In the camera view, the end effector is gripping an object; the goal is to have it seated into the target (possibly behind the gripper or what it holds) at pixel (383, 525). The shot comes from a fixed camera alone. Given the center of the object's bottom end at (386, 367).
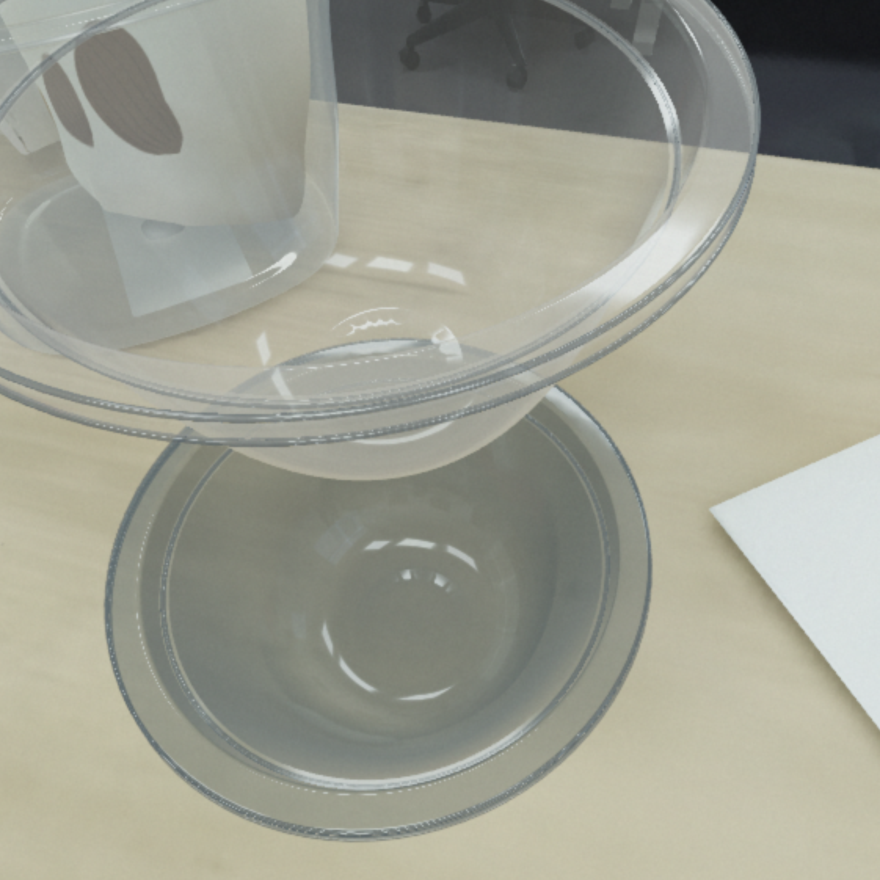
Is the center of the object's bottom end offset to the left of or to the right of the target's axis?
Right

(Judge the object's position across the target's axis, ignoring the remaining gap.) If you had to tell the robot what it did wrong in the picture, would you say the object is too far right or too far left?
I'd say it's too far right.

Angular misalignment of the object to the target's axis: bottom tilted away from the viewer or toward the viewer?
Away

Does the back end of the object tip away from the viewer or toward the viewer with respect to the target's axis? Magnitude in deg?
Toward, 5°

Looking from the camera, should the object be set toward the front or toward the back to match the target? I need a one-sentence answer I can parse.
It should be set toward the front.

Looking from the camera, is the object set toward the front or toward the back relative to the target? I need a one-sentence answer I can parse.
It is set toward the back.

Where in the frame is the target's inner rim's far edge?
(347, 360)

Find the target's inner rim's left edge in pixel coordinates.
(136, 585)

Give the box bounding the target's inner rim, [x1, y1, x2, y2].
[139, 355, 619, 789]

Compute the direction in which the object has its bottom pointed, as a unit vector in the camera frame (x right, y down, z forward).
[0.00, 0.44, 0.90]

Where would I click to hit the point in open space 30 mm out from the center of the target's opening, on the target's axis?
(351, 421)

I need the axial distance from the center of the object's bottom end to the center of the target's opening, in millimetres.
8.5 mm

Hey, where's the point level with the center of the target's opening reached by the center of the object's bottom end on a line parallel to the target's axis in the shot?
(392, 396)

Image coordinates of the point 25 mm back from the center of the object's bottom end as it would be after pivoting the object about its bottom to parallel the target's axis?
(364, 255)

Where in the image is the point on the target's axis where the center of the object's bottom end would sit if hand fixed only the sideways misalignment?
(376, 501)
